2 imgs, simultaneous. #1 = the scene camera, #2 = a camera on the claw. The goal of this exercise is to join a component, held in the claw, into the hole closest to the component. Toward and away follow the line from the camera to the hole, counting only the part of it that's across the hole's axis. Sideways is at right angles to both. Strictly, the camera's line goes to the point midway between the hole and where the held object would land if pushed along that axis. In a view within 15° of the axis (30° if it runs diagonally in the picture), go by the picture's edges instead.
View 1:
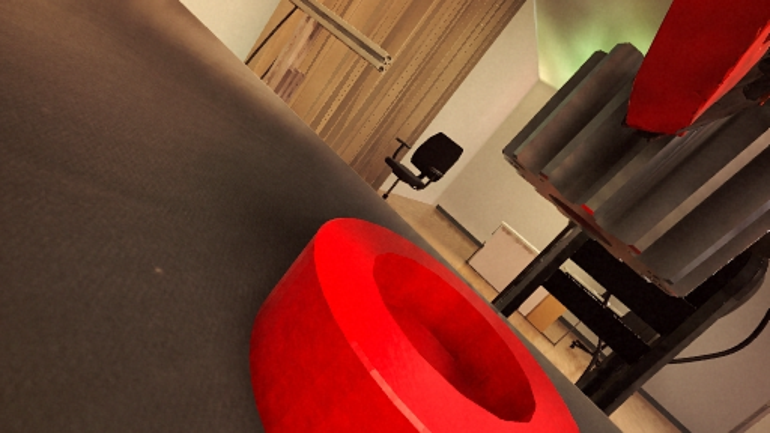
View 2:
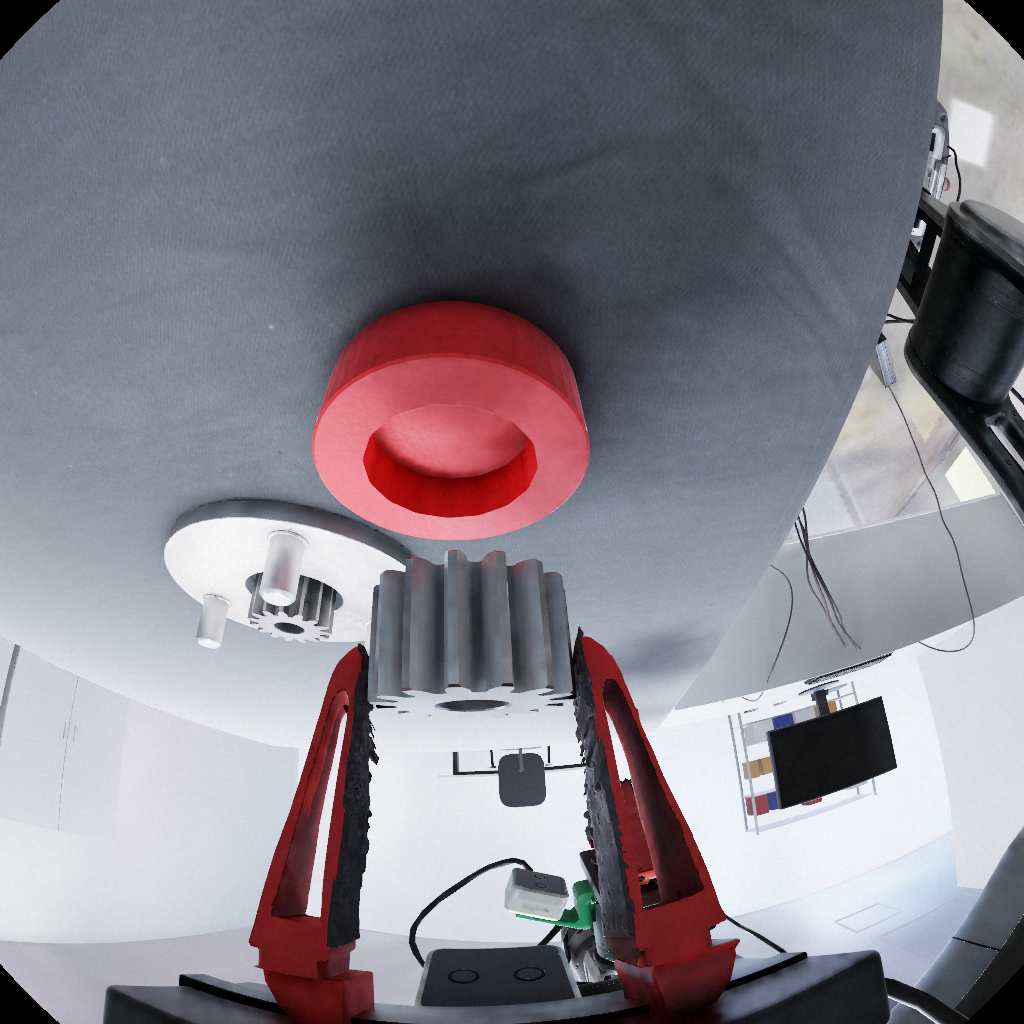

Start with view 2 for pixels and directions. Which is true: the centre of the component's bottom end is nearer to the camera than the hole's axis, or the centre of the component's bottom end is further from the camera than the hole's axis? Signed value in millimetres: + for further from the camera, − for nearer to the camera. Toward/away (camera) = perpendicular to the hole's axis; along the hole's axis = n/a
1.9
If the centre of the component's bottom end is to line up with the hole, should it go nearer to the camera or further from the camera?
Nearer
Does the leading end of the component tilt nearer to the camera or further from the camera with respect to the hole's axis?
Nearer
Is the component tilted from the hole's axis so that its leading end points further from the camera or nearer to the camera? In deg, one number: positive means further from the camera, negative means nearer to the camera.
-2
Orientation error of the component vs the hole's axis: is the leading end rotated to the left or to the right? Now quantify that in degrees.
1° left
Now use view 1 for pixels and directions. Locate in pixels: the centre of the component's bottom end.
(578, 219)
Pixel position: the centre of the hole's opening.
(453, 323)
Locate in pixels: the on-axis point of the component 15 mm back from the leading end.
(638, 164)
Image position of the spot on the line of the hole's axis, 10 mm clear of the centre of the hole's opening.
(483, 292)
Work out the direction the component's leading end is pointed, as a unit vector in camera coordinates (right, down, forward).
[-0.64, 0.72, 0.26]
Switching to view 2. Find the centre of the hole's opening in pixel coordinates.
(450, 468)
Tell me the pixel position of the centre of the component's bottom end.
(469, 593)
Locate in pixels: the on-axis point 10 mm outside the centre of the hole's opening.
(449, 499)
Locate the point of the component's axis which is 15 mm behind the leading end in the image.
(471, 658)
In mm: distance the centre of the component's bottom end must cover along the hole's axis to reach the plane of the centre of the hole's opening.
34.2 mm
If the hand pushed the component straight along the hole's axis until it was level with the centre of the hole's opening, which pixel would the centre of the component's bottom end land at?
(468, 473)
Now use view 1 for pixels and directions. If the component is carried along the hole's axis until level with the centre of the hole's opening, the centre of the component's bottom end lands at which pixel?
(467, 330)
